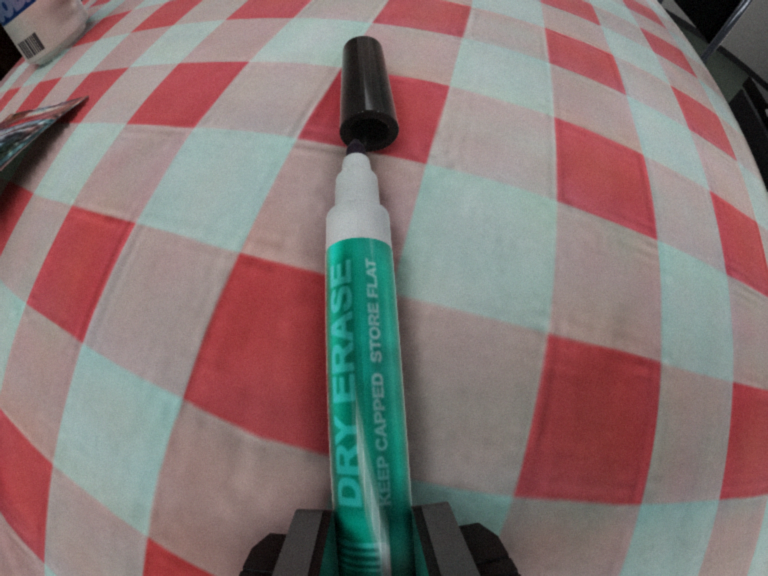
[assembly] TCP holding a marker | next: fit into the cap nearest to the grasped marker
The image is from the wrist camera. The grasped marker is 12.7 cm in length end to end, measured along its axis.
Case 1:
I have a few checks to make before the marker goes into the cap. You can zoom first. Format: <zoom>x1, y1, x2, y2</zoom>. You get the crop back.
<zoom>270, 50, 420, 200</zoom>
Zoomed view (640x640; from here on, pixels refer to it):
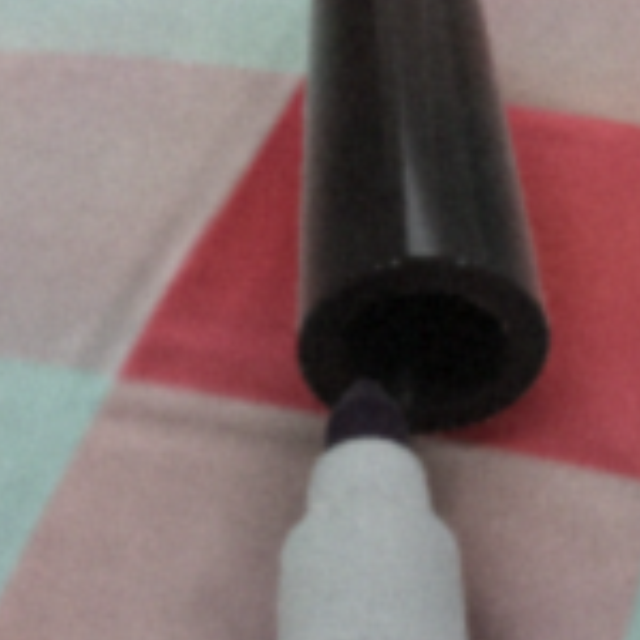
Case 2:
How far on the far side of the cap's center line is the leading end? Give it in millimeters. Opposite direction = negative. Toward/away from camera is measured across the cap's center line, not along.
2
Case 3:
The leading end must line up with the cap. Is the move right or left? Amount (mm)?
right, 4 mm
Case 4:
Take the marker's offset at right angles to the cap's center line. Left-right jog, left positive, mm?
-4 mm
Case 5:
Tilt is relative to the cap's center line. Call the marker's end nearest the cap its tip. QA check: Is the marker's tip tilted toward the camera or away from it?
The tip is tilted 2.5° away from the camera.
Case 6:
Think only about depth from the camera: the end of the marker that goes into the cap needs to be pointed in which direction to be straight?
Toward the camera
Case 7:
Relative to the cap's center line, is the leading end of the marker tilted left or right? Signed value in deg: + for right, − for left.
0.9
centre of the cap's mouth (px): (424, 354)
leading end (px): (365, 384)
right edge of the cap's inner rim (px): (509, 349)
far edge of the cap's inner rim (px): (426, 410)
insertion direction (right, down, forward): [-0.08, -0.94, 0.34]
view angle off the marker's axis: 43.4 deg
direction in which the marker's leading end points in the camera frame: [-0.06, -0.92, 0.38]
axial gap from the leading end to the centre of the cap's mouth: 1 mm
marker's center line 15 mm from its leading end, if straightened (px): (374, 563)
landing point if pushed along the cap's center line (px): (364, 374)
